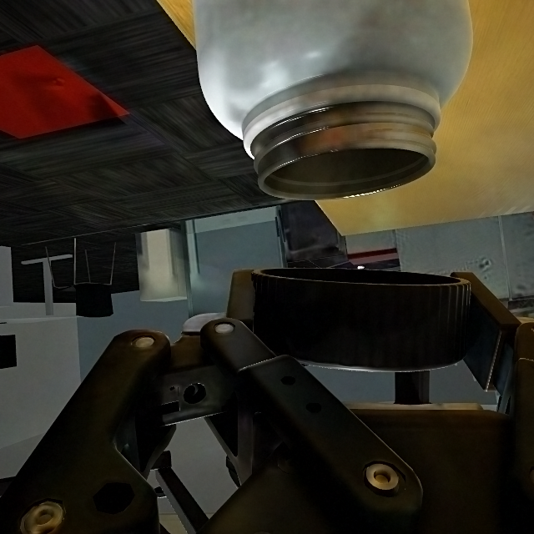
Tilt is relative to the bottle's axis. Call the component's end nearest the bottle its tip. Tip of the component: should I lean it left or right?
Left.
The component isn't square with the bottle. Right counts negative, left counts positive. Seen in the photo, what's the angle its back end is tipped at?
9°
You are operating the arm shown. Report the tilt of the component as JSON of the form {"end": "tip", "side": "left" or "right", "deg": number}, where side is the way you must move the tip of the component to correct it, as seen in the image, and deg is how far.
{"end": "tip", "side": "left", "deg": 9}
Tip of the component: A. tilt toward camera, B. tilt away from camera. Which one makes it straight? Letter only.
B
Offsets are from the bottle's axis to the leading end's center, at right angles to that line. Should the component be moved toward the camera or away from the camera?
away from the camera
